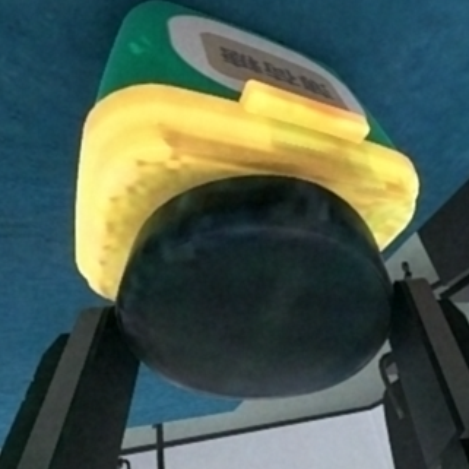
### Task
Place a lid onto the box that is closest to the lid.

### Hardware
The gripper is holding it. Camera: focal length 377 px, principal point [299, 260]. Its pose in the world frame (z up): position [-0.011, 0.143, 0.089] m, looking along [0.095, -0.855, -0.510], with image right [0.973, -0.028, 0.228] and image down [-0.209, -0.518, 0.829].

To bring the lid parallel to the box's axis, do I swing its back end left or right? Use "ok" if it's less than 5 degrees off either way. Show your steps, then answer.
Leading end at [263, 288]
10 mm back along its center line: [264, 318]
If it were straight, that would be at [270, 323]
The difference has a component of 5.0 px left
At about 4.1 px/mm, that's 5.0 / 4.1 = 1.2 mm
Its back end leans asin(1.2 / 10) = 7° that way, so its leading end points right
=> Right

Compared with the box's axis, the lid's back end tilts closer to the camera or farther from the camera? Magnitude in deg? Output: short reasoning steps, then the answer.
If it were straight, the lid would be seen about 62° from end-on
It's seen about 47° from end-on
Its back end leans 62 - 47 = 15° closer to the camera, so its leading end points farther from the camera
=> Closer, 15 degrees

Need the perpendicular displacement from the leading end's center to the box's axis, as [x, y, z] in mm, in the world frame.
[0.5, -3.3, 0.0]

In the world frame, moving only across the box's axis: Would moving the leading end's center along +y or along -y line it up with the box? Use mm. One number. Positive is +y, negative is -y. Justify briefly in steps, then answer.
Move right ≈ 0.5 mm, along [1.00, -0.01, 0.00]
Move farther from the camera ≈ 3.3 mm, along [-0.01, -1.00, 0.00]
y: 0.5 × -0.01 + 3.3 × -1.0 = -3.3 mm
=> -3.3

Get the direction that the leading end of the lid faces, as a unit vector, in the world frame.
[0.12, -0.27, -0.96]

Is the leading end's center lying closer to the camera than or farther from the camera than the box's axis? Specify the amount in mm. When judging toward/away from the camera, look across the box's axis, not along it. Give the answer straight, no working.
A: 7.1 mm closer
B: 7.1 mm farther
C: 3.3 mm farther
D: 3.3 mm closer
D

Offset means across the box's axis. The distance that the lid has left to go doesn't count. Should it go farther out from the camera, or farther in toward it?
Farther out from the camera, 3.3 mm.

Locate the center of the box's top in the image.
[257, 253]

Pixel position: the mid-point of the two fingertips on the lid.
[261, 314]

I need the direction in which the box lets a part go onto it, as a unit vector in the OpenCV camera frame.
[-0.23, -0.83, 0.51]

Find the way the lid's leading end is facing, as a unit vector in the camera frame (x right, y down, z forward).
[-0.10, -0.68, 0.73]

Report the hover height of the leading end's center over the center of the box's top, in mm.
13.2 mm

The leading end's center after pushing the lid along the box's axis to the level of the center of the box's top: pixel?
[254, 247]

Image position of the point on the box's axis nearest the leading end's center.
[266, 293]
